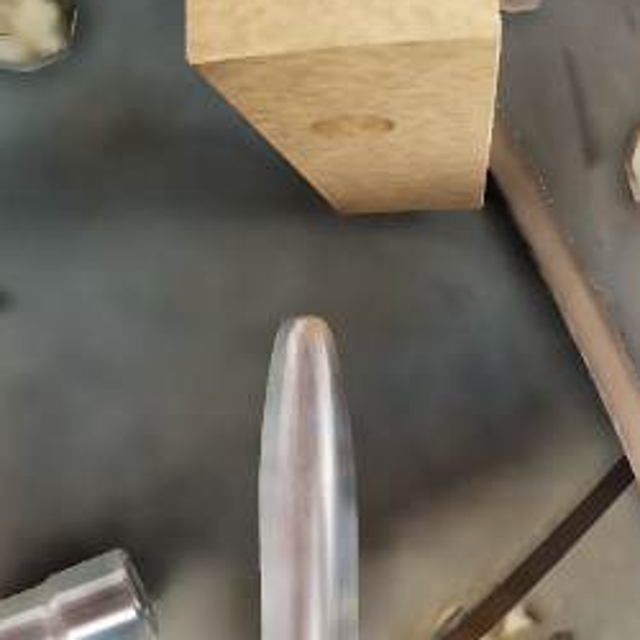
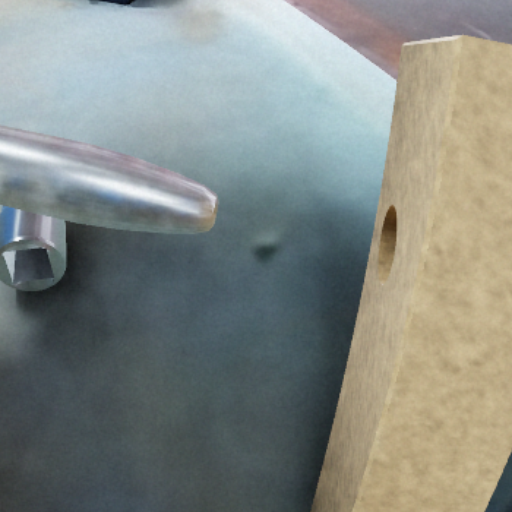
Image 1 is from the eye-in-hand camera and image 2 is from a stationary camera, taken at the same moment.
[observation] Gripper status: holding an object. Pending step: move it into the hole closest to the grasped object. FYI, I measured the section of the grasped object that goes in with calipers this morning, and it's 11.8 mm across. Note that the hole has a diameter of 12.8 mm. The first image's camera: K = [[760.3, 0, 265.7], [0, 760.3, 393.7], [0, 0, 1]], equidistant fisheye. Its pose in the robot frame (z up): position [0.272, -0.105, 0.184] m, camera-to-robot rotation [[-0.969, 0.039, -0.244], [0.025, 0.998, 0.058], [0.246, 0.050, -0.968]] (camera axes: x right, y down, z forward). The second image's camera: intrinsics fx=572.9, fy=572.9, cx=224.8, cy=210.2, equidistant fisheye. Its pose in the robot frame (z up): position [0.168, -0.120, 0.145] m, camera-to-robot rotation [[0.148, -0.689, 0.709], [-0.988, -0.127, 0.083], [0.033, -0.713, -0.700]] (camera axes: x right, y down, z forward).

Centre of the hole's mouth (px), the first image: (352, 127)
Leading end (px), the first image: (303, 318)
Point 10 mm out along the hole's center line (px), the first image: (355, 191)
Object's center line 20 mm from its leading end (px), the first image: (306, 452)
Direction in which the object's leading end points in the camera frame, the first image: [-0.01, -1.00, 0.04]
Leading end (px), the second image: (216, 213)
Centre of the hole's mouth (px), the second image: (387, 244)
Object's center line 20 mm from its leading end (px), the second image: (106, 188)
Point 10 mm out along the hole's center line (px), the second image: (326, 237)
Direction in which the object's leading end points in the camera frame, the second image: [0.97, 0.22, -0.04]
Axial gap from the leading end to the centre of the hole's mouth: 28.6 mm
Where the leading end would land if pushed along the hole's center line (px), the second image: (378, 234)
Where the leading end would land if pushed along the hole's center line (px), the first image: (298, 133)
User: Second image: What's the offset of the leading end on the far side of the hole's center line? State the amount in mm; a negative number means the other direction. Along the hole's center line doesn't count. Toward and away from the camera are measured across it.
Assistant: 8.4
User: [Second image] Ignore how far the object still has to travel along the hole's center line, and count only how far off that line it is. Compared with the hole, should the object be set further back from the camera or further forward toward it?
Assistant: Further forward
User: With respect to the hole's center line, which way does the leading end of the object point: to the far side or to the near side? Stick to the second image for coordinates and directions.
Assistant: Far side
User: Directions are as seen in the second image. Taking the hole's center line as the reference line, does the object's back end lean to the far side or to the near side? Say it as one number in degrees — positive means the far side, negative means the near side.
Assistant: -2
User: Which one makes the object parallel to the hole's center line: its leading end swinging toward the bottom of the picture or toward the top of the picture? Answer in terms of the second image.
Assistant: Up
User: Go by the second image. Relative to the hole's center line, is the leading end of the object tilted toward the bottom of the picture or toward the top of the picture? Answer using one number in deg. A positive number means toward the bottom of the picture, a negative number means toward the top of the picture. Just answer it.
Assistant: 5
